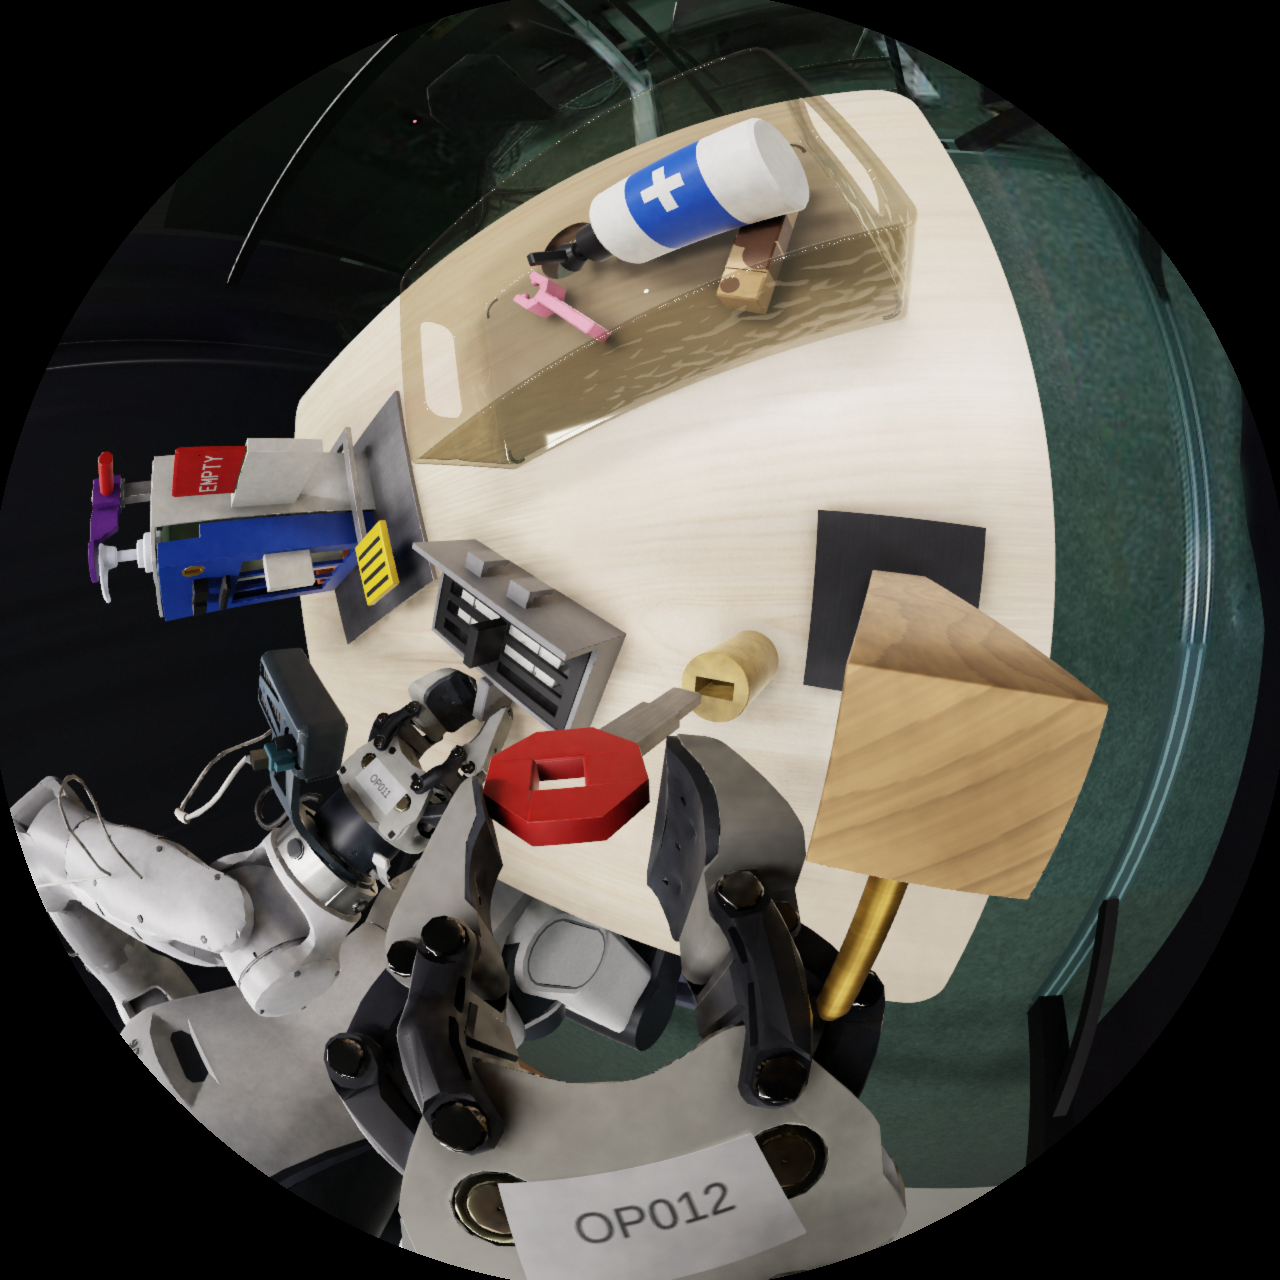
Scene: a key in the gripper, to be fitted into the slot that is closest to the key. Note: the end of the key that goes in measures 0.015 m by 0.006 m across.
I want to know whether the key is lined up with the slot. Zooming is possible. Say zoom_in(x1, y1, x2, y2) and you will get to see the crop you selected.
zoom_in(580, 620, 770, 810)
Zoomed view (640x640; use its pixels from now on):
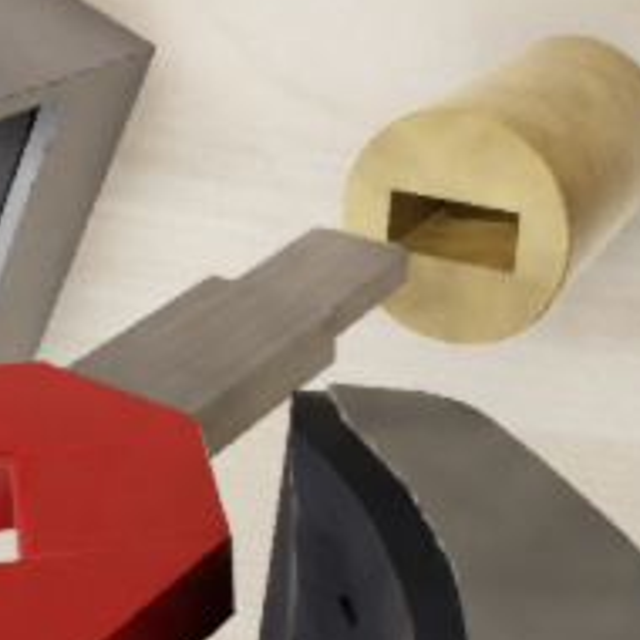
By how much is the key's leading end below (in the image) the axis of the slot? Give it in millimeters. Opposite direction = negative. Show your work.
Leading end at (373, 244), slot at (452, 230)
Gap along the axis ≈ 17.0 mm
Pushed straight in, it lands at (430, 202)
Its miss has a component of 24.5 px up in the image
Scale that way ≈ 8.01 px/mm
Offset = 24.5 / 8.01 = 3.1 mm
Answer: -3.1
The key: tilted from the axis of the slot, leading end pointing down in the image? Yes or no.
no
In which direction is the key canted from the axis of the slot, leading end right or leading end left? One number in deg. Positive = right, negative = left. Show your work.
Leading end at (373, 244)
50 mm back along its center line: (73, 457)
If it were straight, that would be at (124, 419)
The difference has a component of 59.3 px left
At about 10.36 px/mm, that's 59.3 / 10.36 = 5.7 mm
Its rear end leans asin(5.7 / 50) = 7° that way, so its leading end points right
Answer: 7
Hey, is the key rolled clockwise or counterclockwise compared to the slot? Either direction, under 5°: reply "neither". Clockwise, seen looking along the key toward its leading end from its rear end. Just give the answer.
neither
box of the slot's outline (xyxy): [386, 188, 520, 273]
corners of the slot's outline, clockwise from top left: (390, 188), (520, 212), (514, 273), (386, 247)
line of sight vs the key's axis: 39°
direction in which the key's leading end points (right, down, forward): [0.59, -0.28, 0.76]
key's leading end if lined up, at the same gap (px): (396, 274)
